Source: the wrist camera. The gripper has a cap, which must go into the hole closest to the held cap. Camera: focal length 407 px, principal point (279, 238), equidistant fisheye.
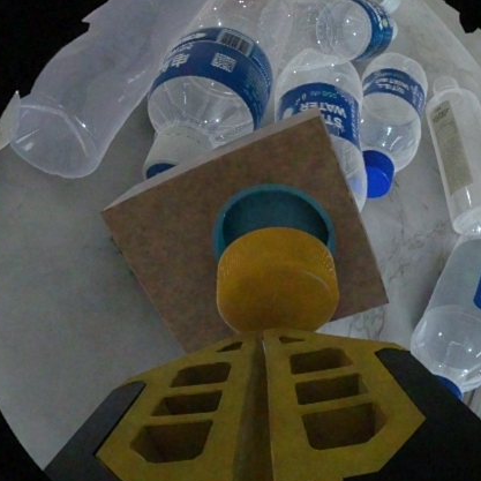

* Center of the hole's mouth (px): (273, 244)
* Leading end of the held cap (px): (276, 273)
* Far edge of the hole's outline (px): (263, 291)
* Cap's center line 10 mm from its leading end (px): (278, 301)
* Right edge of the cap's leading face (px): (332, 277)
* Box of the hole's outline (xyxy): [217, 190, 329, 292]
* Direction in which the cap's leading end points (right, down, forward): [-0.05, -0.63, 0.78]
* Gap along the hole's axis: 13.6 mm
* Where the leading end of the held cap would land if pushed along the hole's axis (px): (280, 250)
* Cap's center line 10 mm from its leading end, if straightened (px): (272, 293)
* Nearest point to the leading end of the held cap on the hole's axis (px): (268, 266)
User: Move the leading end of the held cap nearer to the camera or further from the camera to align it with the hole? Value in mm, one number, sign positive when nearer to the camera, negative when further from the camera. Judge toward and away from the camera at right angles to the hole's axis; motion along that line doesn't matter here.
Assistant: 1.5
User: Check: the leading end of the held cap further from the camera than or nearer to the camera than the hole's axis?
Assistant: Further
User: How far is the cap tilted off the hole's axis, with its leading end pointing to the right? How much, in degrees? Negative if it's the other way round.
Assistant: -9.7
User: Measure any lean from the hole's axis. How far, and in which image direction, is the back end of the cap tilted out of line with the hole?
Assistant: 9.7° to the right
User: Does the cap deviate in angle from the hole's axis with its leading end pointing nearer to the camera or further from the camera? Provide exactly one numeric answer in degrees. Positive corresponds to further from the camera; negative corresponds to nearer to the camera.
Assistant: -13.1
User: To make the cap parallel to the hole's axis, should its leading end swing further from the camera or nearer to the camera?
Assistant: Further
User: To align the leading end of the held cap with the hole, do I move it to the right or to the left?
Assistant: Left
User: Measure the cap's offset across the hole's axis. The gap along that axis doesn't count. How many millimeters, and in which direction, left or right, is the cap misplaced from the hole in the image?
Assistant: 2.4 mm, right
